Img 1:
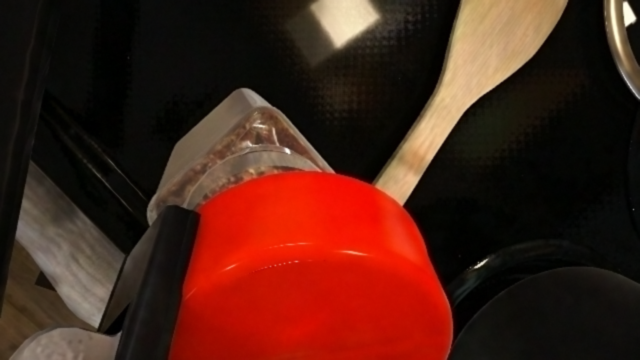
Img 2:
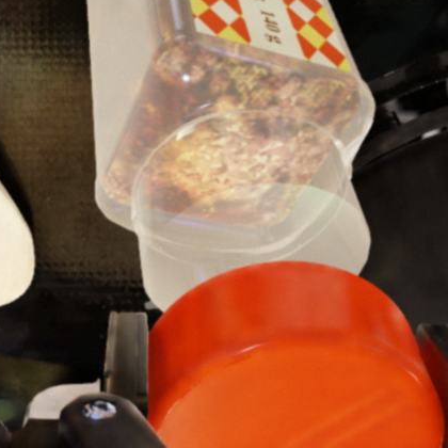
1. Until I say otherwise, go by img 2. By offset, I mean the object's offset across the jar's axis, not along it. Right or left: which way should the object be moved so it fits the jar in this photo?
right
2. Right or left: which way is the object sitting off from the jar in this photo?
left
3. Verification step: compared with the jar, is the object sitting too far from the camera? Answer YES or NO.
YES
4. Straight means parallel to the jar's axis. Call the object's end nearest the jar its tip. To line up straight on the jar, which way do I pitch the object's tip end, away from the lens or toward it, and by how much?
Toward the lens, 19°
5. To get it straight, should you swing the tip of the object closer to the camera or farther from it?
closer
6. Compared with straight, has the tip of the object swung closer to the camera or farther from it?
farther
